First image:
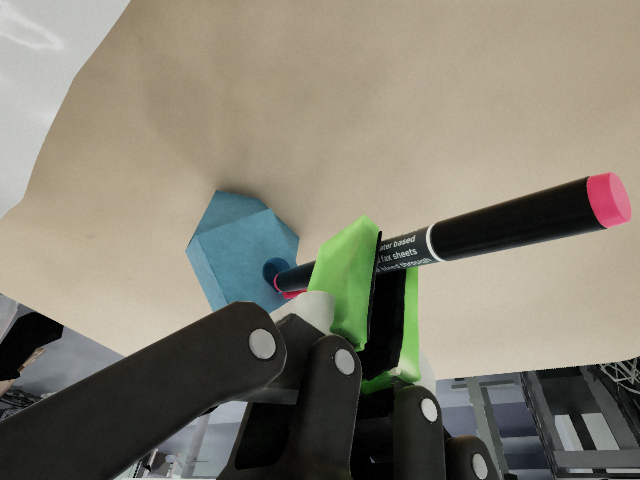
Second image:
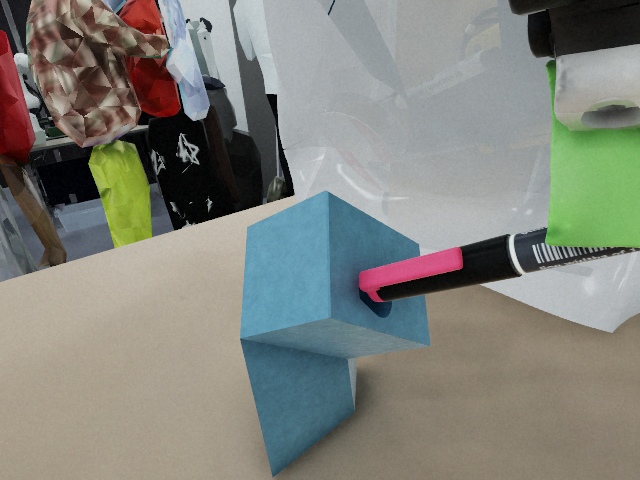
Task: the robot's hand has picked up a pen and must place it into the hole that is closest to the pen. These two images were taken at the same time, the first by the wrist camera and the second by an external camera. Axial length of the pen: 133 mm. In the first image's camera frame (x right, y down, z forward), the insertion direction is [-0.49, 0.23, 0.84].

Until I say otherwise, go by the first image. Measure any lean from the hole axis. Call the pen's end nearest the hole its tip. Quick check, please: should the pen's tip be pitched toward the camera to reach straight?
No
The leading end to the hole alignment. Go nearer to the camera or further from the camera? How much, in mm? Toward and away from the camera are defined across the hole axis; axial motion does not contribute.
0 mm
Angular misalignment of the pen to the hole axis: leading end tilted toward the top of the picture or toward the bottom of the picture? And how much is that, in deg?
Up, 1°
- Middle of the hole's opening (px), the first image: (278, 274)
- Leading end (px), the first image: (283, 285)
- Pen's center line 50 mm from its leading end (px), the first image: (341, 271)
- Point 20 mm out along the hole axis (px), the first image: (294, 269)
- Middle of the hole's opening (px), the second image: (376, 293)
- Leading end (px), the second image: (371, 285)
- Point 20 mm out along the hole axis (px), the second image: (430, 279)
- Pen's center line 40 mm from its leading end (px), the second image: (494, 257)
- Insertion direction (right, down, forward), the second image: [-0.75, 0.28, 0.60]
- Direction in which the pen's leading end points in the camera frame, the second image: [-0.73, 0.25, 0.64]
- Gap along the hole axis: 2 mm
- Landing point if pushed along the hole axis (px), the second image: (365, 287)
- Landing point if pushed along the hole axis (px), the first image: (281, 285)
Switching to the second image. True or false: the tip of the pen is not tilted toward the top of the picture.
False
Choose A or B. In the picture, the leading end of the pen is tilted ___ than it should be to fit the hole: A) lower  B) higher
B
